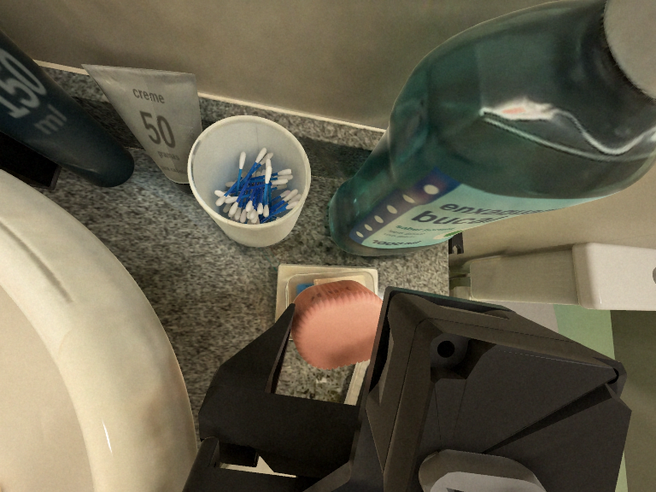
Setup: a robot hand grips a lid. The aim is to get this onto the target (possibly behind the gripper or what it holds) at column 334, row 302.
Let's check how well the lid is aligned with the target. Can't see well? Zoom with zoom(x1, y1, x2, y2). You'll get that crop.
zoom(210, 230, 420, 440)
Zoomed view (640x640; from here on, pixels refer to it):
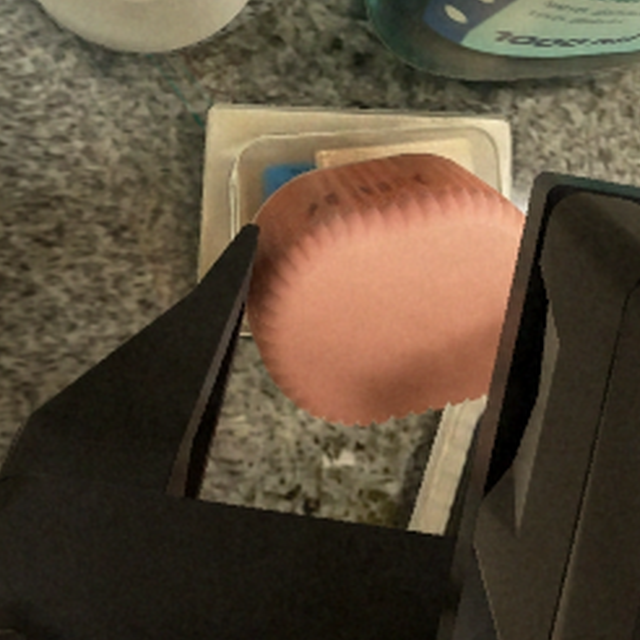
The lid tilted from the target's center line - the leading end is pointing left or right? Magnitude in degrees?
1° left
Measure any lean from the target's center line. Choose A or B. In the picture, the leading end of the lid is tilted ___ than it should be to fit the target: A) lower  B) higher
B
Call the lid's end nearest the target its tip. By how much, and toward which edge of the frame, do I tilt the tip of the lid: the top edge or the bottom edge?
9° toward the bottom edge
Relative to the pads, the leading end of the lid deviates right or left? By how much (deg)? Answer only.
9° left
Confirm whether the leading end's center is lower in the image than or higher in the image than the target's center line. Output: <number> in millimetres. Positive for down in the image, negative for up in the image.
8
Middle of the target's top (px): (377, 220)
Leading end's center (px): (373, 256)
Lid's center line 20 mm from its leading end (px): (394, 279)
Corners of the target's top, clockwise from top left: (237, 135), (499, 125), (512, 302), (242, 326)
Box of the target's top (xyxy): [237, 125, 512, 326]
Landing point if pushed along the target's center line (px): (353, 248)
